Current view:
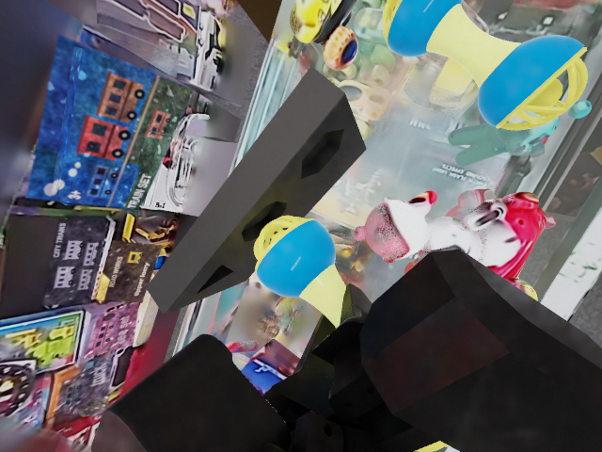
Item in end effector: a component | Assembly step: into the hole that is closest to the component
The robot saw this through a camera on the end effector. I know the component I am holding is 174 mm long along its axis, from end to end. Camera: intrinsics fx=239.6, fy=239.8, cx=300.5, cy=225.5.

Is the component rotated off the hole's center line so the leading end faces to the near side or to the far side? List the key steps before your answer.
If it were straight, the component would be seen about 71° from end-on
It's seen about 66° from end-on
Its back end leans 71 - 66 = 5° to the near side, so its leading end points to the far side
Answer: Far side

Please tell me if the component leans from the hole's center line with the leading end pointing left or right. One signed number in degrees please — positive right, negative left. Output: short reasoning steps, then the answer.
Leading end at (269, 227)
50 mm back along its center line: (310, 272)
If it were straight, that would be at (310, 273)
The difference has a component of 0.0 px left
At about 1.33 px/mm, that's 0.0 / 1.33 = 0.0 mm
Its back end leans asin(0.0 / 50) = 0° that way
Answer: 0
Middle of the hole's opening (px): (264, 221)
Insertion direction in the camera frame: [-0.67, -0.71, 0.24]
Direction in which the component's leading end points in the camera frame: [-0.65, -0.68, 0.33]
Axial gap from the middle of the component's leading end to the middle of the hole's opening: 11.6 mm
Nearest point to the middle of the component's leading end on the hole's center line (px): (273, 231)
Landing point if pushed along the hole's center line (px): (260, 217)
